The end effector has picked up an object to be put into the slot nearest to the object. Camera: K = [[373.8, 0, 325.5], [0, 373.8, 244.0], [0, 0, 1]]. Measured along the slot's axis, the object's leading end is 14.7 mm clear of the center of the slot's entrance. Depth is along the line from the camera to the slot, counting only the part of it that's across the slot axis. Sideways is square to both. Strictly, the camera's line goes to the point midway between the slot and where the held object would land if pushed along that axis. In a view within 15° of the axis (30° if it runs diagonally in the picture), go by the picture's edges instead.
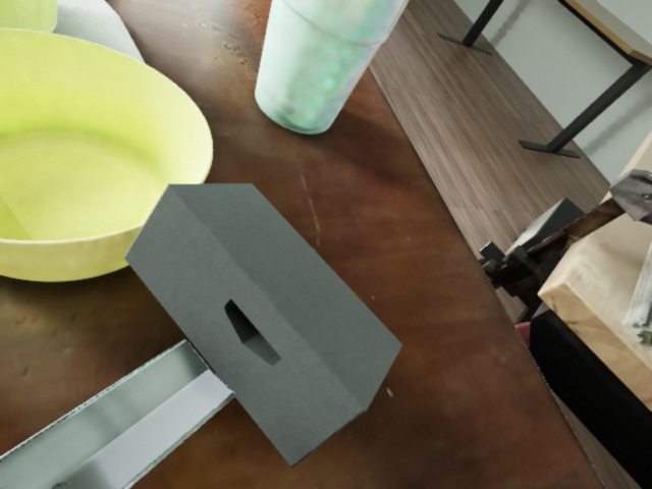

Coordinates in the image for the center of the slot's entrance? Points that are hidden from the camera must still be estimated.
(249, 336)
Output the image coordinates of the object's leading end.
(209, 368)
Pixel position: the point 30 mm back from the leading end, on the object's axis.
(109, 443)
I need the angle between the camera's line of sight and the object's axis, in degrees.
38°
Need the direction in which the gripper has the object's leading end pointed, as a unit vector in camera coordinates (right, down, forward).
[0.23, -0.09, 0.97]
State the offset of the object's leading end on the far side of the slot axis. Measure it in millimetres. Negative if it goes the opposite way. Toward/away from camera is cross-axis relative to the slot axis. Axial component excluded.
3
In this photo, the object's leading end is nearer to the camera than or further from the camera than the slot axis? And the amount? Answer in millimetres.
Further, 3 mm
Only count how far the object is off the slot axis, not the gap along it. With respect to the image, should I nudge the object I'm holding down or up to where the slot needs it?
up
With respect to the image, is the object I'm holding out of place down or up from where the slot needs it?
down
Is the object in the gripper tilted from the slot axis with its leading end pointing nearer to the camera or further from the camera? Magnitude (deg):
Further, 11°
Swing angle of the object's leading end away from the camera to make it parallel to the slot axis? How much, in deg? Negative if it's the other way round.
-11
